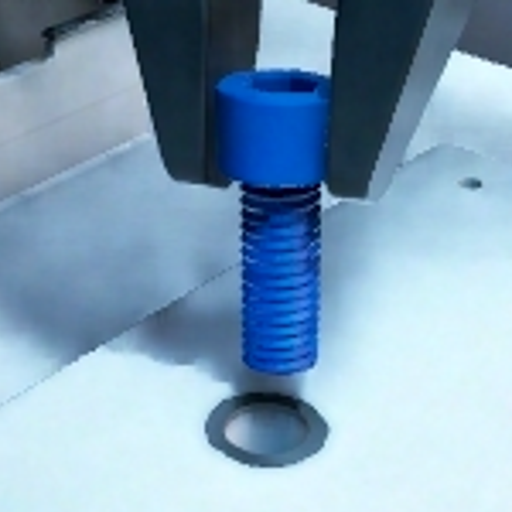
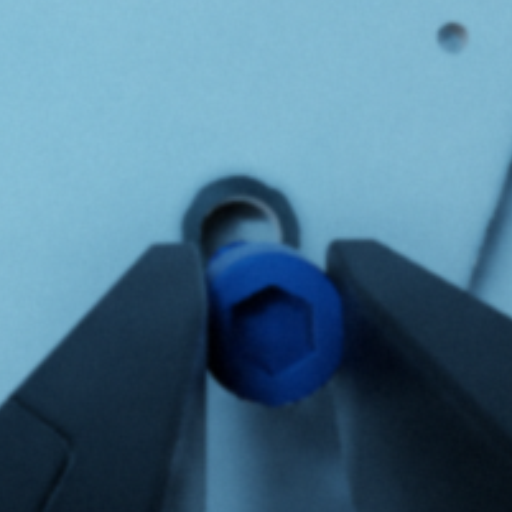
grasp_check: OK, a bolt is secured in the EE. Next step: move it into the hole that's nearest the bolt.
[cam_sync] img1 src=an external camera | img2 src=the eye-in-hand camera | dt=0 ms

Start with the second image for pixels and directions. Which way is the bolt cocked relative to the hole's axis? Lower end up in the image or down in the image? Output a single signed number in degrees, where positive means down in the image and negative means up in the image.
-8.8
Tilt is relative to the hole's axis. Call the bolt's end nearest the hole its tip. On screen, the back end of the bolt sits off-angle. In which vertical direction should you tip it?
Up
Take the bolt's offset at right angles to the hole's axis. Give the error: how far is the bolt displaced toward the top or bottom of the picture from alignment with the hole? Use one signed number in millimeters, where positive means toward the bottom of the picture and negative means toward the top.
+5 mm
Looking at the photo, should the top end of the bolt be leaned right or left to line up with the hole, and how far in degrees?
Left, 3.5°
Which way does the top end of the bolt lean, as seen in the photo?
Right
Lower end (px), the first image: (280,361)
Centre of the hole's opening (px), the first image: (266,428)
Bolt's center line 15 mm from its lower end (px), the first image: (280,219)
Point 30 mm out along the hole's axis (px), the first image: (272,155)
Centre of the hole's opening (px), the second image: (240,235)
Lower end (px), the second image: (242,278)
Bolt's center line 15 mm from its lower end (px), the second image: (257,303)
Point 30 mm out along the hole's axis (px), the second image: (248,219)
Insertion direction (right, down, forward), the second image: [0.07, 0.19, 0.98]
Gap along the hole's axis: 5 mm
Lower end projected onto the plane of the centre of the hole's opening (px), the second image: (241,279)
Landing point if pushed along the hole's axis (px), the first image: (278,403)
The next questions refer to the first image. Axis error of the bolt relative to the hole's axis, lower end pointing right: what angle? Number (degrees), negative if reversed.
+1.1
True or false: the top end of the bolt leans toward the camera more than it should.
False
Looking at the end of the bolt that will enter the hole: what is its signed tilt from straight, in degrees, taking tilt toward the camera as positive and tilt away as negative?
9.4°
